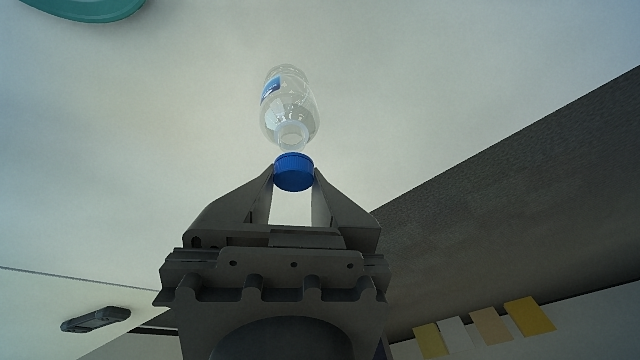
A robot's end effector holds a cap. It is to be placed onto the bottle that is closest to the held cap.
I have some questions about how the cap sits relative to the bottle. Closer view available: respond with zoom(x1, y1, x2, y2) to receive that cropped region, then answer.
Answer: zoom(240, 120, 340, 220)
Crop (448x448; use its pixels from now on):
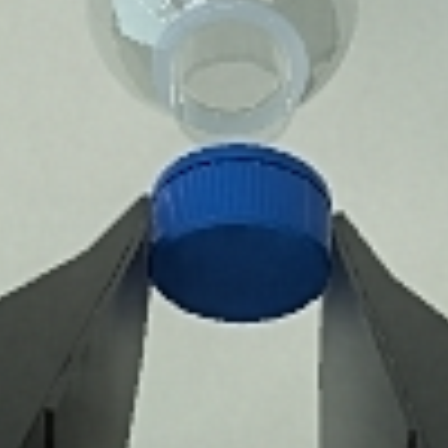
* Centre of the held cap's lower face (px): (242, 203)
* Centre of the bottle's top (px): (234, 106)
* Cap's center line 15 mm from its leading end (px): (240, 276)
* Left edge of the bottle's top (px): (172, 110)
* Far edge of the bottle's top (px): (238, 155)
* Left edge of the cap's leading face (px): (152, 204)
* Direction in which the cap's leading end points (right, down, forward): [-0.05, -0.82, 0.58]
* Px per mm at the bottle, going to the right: 5.2
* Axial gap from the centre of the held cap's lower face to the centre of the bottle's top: 32 mm
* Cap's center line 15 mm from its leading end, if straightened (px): (248, 265)
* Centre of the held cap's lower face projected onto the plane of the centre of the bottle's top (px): (233, 96)
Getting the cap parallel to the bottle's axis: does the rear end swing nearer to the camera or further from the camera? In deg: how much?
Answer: Nearer, 10.3°
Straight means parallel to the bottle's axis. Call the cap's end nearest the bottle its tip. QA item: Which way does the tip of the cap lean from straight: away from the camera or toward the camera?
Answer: The tip leans 10.3° toward the camera.
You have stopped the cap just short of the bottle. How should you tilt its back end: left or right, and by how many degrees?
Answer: Right, 5.2°
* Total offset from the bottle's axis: 2 mm
